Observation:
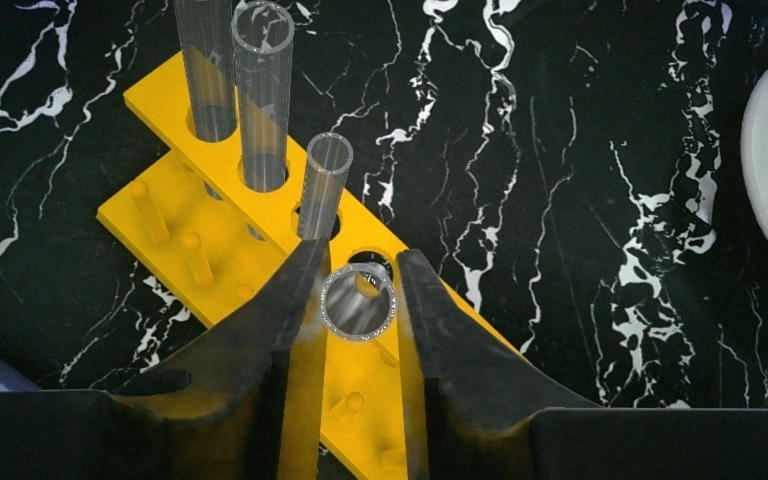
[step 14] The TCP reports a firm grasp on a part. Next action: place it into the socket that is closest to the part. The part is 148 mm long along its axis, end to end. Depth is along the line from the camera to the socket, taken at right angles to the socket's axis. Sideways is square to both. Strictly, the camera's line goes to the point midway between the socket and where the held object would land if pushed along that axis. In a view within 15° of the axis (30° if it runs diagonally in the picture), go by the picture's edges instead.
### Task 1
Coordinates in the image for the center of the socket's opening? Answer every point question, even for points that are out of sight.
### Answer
x=370, y=270

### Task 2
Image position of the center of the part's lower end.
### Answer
x=371, y=280

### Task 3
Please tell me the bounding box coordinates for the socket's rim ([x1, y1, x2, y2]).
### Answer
[344, 245, 396, 296]

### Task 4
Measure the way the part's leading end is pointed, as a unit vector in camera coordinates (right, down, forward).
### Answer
[0.00, 0.03, 1.00]

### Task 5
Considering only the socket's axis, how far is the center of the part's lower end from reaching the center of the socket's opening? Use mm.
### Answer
3 mm

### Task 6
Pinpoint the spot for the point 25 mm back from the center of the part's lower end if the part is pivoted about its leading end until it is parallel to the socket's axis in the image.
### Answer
x=380, y=263

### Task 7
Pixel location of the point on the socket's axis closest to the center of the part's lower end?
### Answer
x=372, y=268

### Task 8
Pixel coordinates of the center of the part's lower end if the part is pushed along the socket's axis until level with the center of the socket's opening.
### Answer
x=370, y=282

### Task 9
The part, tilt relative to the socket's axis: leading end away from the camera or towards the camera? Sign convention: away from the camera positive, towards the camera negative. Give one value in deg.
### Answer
18.9

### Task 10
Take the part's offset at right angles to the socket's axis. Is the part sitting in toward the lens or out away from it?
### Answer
in

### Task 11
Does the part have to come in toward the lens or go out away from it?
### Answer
out
